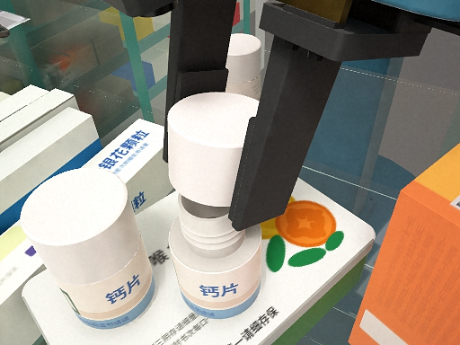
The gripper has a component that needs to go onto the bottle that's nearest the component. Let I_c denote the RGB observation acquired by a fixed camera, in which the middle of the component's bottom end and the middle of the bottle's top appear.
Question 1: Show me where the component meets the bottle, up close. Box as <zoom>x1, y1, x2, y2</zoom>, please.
<zoom>150, 80, 320, 250</zoom>
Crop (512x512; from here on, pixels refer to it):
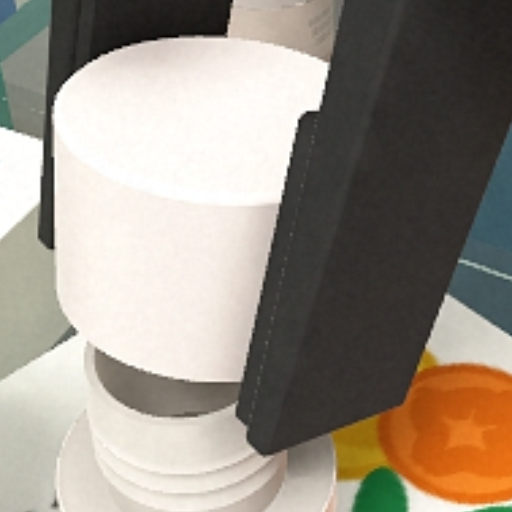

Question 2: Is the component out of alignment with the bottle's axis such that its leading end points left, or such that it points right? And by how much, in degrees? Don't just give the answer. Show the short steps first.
Leading end at (209, 283)
20 mm back along its center line: (218, 154)
If it were straight, that would be at (199, 164)
The difference has a component of 20.7 px right
At about 8.15 px/mm, that's 20.7 / 8.15 = 2.5 mm
Its upper end leans asin(2.5 / 20) = 7° that way, so its leading end points left
Final answer: left, 7 degrees

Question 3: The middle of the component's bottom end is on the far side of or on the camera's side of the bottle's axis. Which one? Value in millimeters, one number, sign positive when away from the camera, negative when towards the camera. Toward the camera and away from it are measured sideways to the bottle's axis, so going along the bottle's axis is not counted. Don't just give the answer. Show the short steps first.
Leading end at (209, 283), bottle at (183, 349)
Gap along the axis ≈ 3.8 mm
Pushed straight on, it lands at (211, 304)
Its miss has a component of 42.3 px away from the camera
Scale that way ≈ 5.34 px/mm
Offset = 42.3 / 5.34 = 7.9 mm
Final answer: +7.9

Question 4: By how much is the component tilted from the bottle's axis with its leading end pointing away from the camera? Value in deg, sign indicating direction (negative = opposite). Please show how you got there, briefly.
Leading end at (209, 283)
20 mm back along its center line: (218, 154)
If it were straight, that would be at (199, 164)
The difference has a component of 10.5 px away from the camera
At about 4.97 px/mm, that's 10.5 / 4.97 = 2.1 mm
Its upper end leans asin(2.1 / 20) = 6° that way, so its leading end points towards the camera
Final answer: -6

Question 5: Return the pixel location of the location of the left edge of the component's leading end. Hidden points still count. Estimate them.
(56, 282)

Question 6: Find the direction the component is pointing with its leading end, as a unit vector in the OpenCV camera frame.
[-0.07, 0.80, 0.59]

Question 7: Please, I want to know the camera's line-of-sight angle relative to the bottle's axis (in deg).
44 degrees
